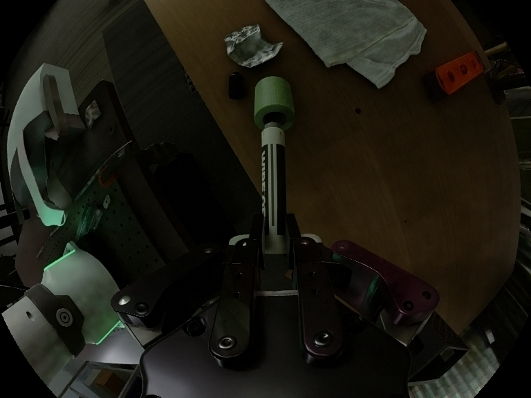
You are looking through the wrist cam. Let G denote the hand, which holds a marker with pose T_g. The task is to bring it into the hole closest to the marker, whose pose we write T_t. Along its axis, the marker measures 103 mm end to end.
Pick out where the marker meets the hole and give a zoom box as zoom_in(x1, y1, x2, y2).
zoom_in(200, 70, 330, 200)
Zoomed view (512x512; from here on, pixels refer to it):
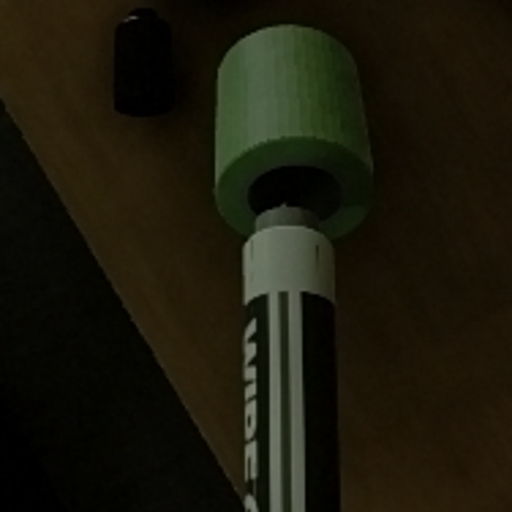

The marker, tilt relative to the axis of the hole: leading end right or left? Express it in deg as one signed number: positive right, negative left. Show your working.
Leading end at [287, 204]
50 mm back along its center line: [291, 440]
If it were straight, that would be at [298, 418]
The difference has a component of 8.1 px left
At about 5.6 px/mm, that's 8.1 / 5.6 = 1.4 mm
Its back end leans asin(1.4 / 50) = 2° that way, so its leading end points right
Answer: 2

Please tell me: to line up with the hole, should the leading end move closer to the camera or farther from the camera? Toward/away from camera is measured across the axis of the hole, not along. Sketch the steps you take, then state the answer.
Leading end at [287, 204], hole at [295, 196]
Gap along the axis ≈ 5.6 mm
Pushed straight in, it lands at [286, 185]
Its miss has a component of 11.9 px closer to the camera
Scale that way ≈ 3.23 px/mm
Offset = 11.9 / 3.23 = 3.7 mm
Answer: Farther

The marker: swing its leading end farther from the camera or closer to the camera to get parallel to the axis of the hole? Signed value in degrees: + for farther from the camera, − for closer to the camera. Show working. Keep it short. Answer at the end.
Leading end at [287, 204]
50 mm back along its center line: [291, 440]
If it were straight, that would be at [298, 418]
The difference has a component of 27.4 px farther from the camera
At about 2.52 px/mm, that's 27.4 / 2.52 = 10.9 mm
Its back end leans asin(10.9 / 50) = 13° that way, so its leading end points closer to the camera
Answer: 13

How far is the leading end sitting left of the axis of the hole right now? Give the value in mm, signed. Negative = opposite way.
1.8

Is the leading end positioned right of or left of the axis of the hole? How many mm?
Left, 1.8 mm

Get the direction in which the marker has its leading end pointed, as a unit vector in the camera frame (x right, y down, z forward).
[0.00, -0.99, 0.15]
